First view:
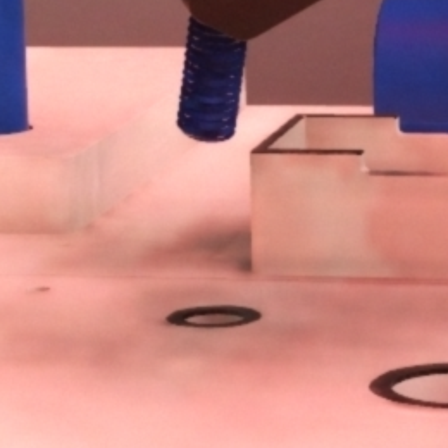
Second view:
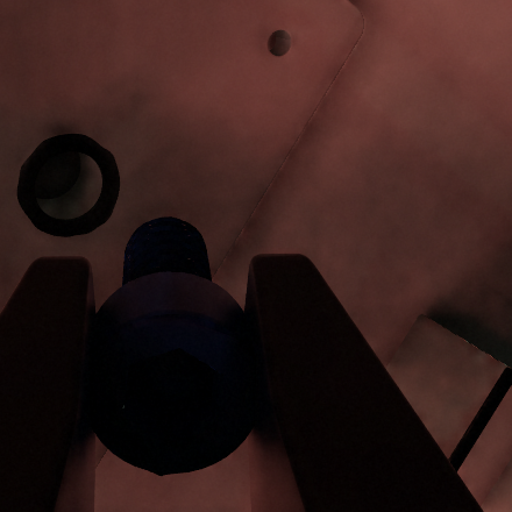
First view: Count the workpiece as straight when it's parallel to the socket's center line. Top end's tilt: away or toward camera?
toward
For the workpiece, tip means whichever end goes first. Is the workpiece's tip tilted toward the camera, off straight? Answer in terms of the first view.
No.
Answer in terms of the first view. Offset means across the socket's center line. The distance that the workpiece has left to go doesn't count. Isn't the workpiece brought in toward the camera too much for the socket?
No
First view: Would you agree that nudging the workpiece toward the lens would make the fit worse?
No
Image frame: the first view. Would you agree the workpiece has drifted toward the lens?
No
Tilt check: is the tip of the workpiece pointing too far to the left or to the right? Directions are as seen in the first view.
left
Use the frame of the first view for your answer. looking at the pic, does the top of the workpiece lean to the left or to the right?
right
